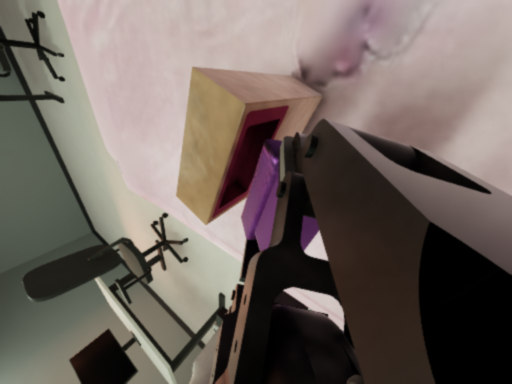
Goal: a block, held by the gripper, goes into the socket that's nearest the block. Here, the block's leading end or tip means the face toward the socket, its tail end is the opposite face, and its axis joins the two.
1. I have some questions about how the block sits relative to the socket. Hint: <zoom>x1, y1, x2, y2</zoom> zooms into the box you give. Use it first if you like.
<zoom>160, 100, 340, 280</zoom>
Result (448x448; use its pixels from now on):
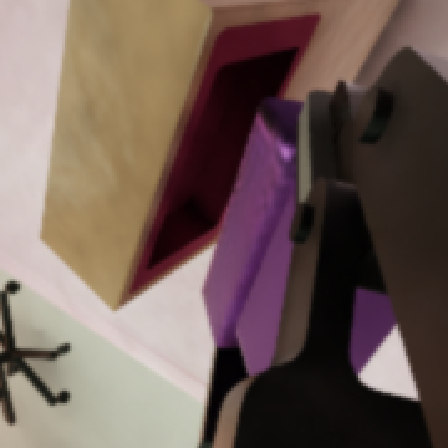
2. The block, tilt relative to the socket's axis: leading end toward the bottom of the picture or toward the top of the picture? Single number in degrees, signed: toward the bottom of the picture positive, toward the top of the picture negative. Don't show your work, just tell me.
-19
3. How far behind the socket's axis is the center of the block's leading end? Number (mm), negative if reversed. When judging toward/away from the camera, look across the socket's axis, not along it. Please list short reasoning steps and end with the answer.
Leading end at (283, 213), socket at (217, 167)
Gap along the axis ≈ 21.0 mm
Pushed straight in, it lands at (223, 165)
Its miss has a component of 4.3 px away from the viewer
Scale that way ≈ 1.36 px/mm
Offset = 4.3 / 1.36 = 3.2 mm
So: 3.2
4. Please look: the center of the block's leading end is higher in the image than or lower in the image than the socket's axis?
higher
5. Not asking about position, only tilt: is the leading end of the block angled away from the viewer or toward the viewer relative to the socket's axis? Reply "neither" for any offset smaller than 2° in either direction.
away
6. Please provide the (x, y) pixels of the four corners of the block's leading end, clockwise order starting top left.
(262, 95), (388, 111), (297, 292), (199, 294)
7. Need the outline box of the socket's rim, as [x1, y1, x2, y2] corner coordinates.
[144, 46, 300, 272]
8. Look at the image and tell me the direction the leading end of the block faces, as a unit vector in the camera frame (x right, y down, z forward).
[-0.24, -0.68, 0.69]
